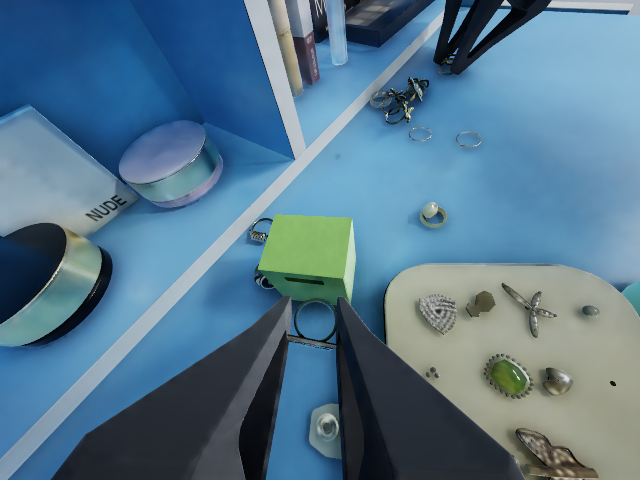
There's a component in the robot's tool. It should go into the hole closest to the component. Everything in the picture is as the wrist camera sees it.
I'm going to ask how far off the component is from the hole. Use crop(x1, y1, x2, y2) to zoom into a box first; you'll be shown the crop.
crop(280, 260, 410, 390)
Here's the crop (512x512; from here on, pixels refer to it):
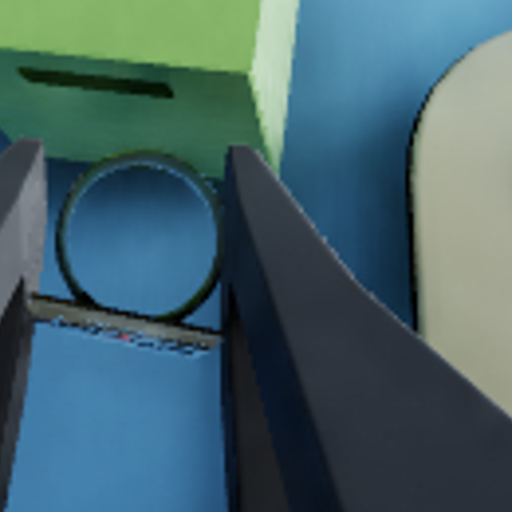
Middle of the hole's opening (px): x=94, y=82
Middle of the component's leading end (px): x=157, y=152
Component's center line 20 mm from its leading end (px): x=124, y=331
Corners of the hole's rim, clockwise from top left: x=13, y=66, x=169, y=83, x=176, y=99, x=25, y=82
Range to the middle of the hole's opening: 12.6 cm
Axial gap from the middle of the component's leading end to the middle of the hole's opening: 9.1 mm
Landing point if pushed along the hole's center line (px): x=170, y=80
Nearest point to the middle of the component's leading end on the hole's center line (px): x=80, y=151
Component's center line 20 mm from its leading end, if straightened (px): x=126, y=332
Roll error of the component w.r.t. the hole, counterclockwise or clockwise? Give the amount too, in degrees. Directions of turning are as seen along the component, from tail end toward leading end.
Clockwise, 13.6°
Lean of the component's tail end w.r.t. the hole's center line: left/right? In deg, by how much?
Left, 0.5°
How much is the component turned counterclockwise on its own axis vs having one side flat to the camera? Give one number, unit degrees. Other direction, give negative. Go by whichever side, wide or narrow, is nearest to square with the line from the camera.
-1.1
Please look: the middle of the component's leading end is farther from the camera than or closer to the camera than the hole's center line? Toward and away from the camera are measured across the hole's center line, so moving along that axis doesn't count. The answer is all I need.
Closer
